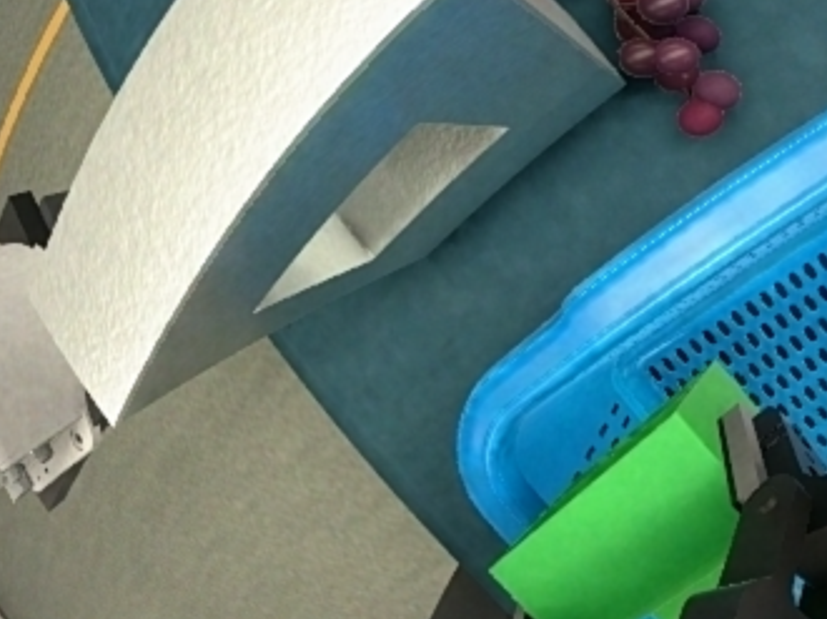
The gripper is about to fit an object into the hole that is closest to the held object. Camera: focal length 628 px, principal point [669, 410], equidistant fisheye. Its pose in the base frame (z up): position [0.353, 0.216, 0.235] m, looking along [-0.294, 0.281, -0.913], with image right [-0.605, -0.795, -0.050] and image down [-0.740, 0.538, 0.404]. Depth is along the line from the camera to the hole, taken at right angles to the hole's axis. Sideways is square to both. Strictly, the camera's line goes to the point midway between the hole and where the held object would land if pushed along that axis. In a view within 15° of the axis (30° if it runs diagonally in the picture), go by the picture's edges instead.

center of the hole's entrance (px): [388, 207]
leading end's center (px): [612, 455]
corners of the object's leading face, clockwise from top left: [573, 481], [715, 358], [676, 411], [486, 571]
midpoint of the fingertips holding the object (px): [652, 520]
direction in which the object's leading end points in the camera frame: [-0.66, -0.75, -0.06]
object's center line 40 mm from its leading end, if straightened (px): [701, 555]
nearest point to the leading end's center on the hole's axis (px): [596, 452]
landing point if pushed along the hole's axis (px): [390, 191]

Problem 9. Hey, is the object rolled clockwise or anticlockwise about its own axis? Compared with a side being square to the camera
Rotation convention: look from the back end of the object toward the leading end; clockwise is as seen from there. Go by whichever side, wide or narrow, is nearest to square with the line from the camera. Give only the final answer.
anticlockwise

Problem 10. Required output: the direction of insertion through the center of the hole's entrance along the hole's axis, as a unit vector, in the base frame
[1.00, 0.00, 0.00]

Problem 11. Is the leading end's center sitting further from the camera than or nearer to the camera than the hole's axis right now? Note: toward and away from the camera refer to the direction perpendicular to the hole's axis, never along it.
nearer

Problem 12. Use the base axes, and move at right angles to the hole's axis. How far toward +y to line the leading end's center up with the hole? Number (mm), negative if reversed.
8

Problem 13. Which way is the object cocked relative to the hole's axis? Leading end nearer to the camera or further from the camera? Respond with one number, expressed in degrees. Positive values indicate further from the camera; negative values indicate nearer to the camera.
13.9

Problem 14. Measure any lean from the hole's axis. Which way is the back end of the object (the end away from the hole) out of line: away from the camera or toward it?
Toward it

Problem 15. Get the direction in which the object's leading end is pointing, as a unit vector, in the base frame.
[0.97, 0.11, -0.22]

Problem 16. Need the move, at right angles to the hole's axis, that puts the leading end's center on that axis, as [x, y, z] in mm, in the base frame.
[0.0, 7.5, -9.7]

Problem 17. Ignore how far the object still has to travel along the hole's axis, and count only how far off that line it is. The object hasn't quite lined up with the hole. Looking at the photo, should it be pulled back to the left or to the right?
It should be pulled back to the left.

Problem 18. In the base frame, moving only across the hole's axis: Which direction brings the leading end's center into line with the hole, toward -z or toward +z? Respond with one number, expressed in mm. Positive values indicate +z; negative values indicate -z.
-10
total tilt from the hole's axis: 13.9°
